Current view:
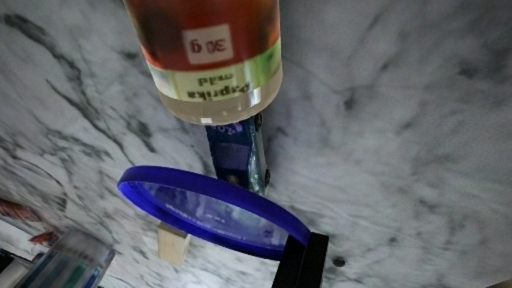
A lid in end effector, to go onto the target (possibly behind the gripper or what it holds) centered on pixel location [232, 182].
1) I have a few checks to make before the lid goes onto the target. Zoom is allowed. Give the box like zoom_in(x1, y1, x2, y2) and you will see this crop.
zoom_in(50, 18, 320, 288)
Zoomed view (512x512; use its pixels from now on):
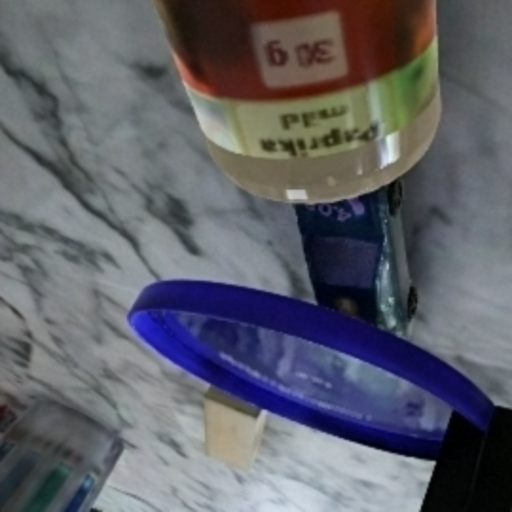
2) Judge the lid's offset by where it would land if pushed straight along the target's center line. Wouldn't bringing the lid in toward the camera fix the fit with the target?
No
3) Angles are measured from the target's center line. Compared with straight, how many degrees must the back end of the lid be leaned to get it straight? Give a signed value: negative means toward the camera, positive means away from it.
-14°
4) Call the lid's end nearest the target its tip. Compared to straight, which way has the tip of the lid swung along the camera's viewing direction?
Toward the camera
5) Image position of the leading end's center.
x=319, y=368
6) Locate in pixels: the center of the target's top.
x=345, y=311
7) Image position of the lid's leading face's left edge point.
x=146, y=302
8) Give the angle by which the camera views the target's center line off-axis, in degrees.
56°
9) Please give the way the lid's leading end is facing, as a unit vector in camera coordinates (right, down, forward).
[0.30, -0.82, 0.49]
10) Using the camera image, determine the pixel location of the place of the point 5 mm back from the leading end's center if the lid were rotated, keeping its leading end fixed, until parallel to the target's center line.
x=311, y=386
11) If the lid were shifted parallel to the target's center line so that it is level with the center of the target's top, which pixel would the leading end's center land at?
x=346, y=308
